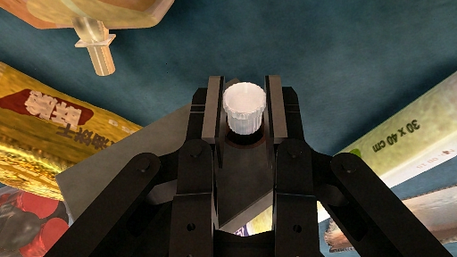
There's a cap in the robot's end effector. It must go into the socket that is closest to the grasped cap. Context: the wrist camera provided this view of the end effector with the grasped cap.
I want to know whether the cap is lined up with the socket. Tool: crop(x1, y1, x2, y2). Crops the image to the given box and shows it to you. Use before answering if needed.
crop(210, 80, 310, 180)
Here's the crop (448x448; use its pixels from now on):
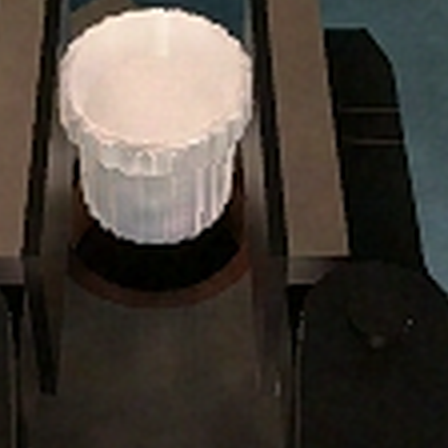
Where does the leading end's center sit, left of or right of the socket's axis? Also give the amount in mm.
Right, 0.1 mm
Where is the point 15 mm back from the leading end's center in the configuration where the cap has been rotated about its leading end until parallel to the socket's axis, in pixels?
(155, 93)
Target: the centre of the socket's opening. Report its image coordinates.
(155, 216)
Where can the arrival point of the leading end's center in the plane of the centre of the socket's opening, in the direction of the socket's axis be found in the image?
(157, 250)
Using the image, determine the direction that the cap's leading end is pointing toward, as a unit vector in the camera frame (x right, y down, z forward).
[0.05, 0.61, 0.79]
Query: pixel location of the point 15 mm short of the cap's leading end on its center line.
(154, 93)
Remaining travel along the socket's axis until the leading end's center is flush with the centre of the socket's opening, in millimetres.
11.3 mm
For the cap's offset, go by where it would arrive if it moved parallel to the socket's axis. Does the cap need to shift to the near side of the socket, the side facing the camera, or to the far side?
far
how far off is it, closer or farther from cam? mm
closer, 4.9 mm
